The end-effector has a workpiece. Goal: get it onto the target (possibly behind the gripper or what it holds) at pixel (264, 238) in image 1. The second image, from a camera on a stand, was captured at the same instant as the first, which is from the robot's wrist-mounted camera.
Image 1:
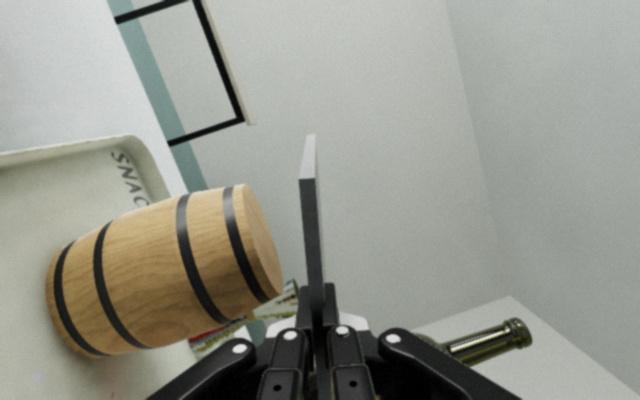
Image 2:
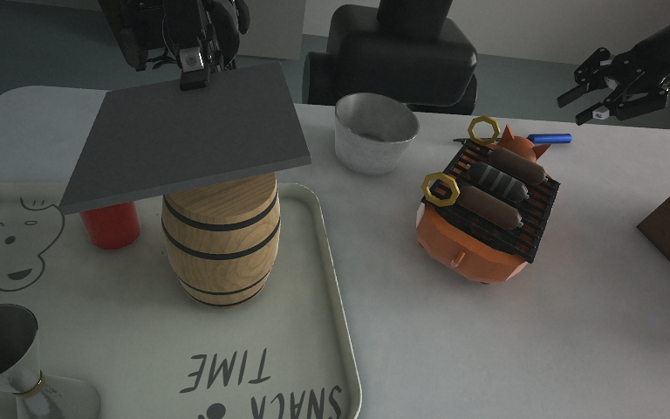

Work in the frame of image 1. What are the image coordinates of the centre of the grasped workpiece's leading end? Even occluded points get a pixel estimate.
(313, 259)
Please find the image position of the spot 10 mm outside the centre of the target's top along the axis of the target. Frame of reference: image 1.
(278, 233)
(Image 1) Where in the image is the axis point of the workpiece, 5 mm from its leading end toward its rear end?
(321, 259)
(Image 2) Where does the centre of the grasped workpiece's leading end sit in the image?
(195, 126)
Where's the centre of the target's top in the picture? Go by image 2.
(221, 177)
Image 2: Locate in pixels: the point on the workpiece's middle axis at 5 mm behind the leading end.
(193, 120)
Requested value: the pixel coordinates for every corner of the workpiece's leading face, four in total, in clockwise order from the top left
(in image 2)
(110, 99), (280, 68), (311, 164), (64, 215)
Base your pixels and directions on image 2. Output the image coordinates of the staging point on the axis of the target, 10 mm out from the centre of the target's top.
(221, 166)
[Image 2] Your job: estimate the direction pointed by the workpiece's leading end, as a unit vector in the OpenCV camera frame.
[0.08, 0.72, 0.69]
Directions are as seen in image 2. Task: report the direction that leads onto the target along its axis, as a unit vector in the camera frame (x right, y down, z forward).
[-0.18, 0.68, 0.71]
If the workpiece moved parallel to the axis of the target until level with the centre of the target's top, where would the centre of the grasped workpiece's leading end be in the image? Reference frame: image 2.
(198, 157)
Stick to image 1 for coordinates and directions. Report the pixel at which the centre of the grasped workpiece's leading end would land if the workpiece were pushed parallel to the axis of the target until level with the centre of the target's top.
(271, 274)
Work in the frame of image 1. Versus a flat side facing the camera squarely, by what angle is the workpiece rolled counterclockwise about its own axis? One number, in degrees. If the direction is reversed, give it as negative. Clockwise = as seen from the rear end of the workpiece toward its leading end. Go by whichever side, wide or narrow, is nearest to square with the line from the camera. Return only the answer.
27
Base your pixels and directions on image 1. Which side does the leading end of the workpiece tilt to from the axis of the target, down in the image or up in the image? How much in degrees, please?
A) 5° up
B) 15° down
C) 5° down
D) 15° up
D
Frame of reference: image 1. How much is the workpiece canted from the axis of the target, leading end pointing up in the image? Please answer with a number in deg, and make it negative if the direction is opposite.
15
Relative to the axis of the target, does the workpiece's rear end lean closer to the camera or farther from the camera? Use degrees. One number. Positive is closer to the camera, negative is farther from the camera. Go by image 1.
0
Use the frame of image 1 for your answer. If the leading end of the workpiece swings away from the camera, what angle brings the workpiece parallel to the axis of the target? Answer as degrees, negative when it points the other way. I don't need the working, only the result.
0
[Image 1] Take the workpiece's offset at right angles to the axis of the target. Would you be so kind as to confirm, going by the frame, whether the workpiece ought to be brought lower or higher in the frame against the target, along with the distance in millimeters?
Higher, 23.6 mm
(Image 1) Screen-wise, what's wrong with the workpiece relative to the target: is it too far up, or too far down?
It's too far down on the screen.
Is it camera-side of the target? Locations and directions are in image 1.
Yes.
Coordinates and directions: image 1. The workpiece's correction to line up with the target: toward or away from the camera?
Away
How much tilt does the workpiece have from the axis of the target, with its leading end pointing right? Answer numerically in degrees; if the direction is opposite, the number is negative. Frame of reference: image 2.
14
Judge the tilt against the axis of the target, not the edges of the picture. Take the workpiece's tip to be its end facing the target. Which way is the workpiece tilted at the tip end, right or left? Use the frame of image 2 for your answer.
Right
